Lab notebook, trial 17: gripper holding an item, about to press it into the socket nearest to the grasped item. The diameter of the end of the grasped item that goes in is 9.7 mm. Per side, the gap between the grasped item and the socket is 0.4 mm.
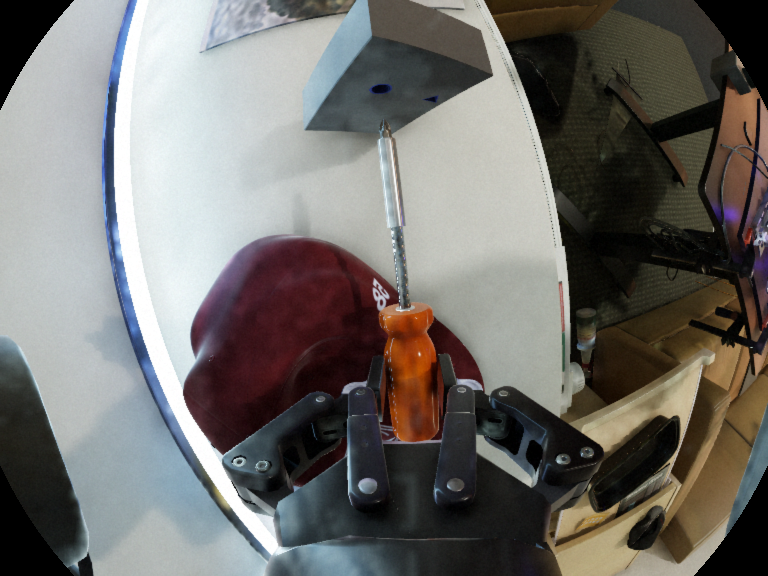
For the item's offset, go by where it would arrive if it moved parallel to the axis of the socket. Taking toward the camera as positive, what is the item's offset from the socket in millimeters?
-2.5 mm

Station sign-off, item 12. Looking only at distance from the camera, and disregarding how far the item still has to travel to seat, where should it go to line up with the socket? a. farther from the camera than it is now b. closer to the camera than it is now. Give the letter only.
b

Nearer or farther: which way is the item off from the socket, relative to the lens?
Farther
